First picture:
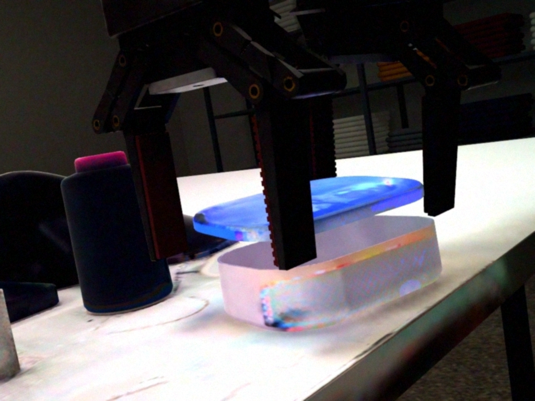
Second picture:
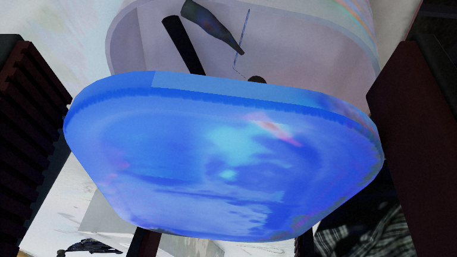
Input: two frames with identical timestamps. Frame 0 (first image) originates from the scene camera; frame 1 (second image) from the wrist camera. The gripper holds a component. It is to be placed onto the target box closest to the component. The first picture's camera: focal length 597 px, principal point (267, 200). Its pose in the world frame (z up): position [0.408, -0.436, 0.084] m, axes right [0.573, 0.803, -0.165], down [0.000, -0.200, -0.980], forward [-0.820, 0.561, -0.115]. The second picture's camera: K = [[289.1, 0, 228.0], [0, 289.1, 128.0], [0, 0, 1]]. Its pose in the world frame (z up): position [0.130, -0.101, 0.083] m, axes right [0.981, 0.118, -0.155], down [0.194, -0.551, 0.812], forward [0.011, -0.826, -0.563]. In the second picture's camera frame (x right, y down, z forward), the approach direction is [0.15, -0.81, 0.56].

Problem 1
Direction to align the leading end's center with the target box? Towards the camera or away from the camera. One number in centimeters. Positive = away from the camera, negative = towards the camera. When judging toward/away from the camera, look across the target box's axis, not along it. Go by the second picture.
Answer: -0.84
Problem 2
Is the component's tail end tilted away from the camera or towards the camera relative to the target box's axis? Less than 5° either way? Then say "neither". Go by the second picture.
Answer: neither
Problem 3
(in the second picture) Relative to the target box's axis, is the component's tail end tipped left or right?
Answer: Right
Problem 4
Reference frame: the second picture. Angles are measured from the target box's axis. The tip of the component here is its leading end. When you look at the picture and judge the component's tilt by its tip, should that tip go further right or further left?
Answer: The tip should go further right.
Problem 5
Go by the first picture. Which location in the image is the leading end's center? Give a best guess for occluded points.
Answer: (310, 208)
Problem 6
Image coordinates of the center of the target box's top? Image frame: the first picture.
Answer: (326, 238)
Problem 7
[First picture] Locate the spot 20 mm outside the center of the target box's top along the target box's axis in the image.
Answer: (321, 206)
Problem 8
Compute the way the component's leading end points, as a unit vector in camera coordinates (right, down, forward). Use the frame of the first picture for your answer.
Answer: [0.13, 0.97, 0.19]
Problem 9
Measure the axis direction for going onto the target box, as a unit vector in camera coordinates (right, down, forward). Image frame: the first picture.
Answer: [0.16, 0.98, 0.11]
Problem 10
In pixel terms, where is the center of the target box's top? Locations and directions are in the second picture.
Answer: (227, 138)
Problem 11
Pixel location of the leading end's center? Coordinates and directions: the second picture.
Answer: (217, 188)
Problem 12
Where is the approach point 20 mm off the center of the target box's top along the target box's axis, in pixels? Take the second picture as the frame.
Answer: (220, 179)
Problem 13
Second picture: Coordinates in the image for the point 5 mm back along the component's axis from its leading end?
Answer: (216, 199)
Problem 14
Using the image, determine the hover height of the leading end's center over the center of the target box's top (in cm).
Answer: 2.04
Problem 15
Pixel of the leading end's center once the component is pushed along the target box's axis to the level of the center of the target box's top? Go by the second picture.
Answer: (225, 147)
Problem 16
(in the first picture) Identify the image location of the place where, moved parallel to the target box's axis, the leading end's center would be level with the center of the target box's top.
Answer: (315, 241)
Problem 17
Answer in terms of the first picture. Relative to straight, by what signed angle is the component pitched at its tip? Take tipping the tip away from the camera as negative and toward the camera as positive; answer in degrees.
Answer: -4°
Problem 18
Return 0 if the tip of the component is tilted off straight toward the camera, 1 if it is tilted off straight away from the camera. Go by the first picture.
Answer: 1
